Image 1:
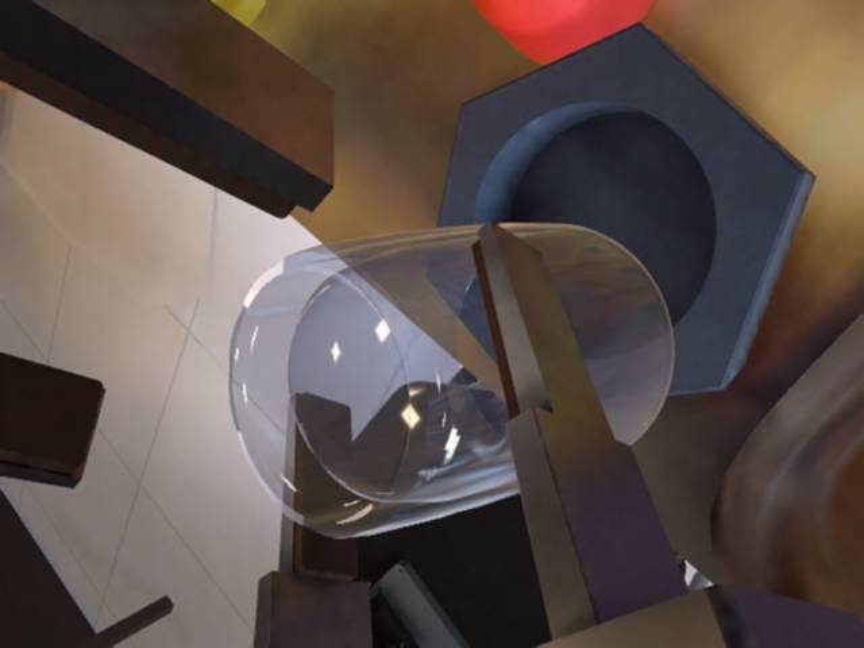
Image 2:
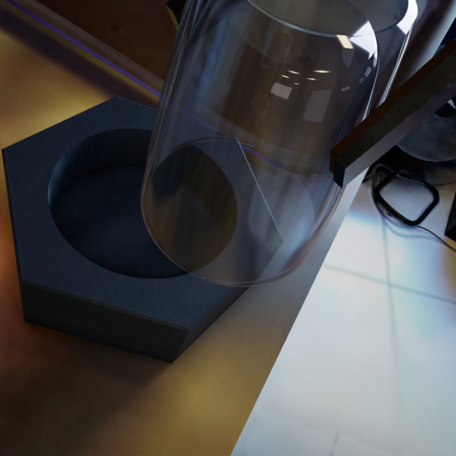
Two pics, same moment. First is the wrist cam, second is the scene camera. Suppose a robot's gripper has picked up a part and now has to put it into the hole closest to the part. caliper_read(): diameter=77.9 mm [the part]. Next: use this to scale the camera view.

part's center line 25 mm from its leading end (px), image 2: (245, 169)
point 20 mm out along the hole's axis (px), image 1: (554, 237)
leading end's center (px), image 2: (232, 206)
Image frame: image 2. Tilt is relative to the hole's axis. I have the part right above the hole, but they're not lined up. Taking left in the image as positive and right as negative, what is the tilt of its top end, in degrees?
4°
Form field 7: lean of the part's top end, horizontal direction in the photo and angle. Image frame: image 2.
Left, 4°
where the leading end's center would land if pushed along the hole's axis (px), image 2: (227, 215)
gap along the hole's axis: 6.7 mm
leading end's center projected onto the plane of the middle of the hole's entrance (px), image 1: (561, 341)
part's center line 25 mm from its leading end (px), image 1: (514, 353)
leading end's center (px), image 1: (552, 345)
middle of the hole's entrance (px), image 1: (580, 234)
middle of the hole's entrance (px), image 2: (147, 196)
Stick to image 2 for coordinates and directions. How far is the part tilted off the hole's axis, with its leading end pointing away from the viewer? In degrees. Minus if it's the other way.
4
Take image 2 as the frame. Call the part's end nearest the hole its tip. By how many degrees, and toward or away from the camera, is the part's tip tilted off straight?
4 degrees, away from the camera.
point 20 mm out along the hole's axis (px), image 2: (155, 165)
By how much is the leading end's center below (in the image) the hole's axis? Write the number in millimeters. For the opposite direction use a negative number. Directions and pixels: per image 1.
31.8
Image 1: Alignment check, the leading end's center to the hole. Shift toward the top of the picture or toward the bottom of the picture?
up
